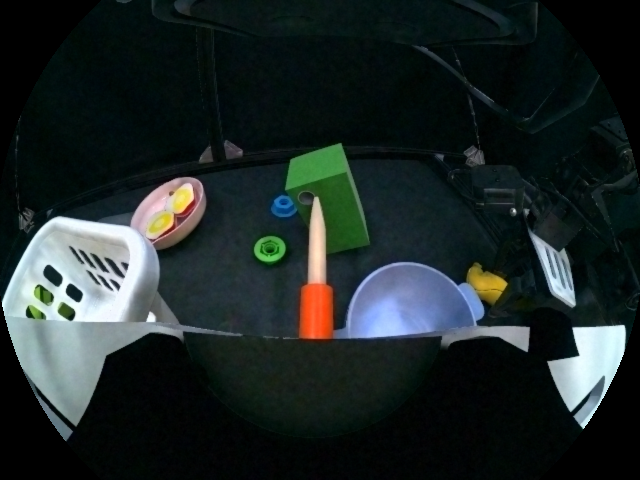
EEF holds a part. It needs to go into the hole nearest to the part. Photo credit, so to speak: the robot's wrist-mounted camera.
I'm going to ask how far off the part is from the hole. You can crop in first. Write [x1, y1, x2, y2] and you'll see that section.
[260, 170, 360, 270]
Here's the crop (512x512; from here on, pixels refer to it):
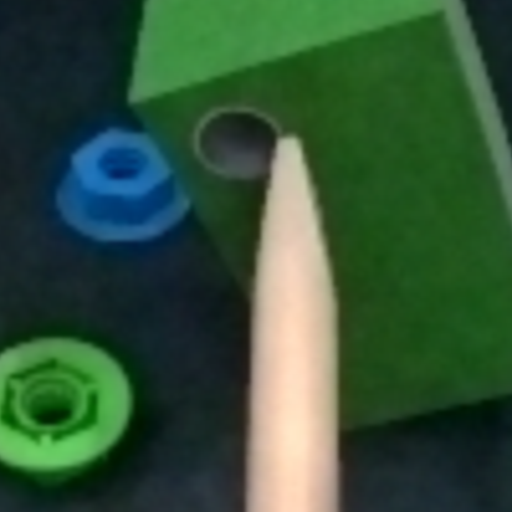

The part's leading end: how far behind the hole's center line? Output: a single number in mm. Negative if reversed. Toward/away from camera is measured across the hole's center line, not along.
-1.9

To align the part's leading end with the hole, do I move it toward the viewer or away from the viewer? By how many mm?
1.9 mm away

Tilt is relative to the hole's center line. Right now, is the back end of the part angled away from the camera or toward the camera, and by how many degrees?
Away from the camera, 5.4 degrees

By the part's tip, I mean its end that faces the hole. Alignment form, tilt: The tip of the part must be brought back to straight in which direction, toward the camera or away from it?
The tip must be brought back 5.4° away from the camera.

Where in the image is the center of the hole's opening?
[239, 143]

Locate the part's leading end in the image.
[297, 162]

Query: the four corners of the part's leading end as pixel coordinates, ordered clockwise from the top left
[276, 136], [298, 133], [316, 187], [296, 190]

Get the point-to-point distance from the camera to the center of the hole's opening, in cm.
19.3 cm

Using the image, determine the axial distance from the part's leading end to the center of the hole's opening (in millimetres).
6.8

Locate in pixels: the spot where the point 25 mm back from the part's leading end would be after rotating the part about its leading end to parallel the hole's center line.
[297, 275]

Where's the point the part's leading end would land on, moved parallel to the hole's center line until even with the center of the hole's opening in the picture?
[297, 136]
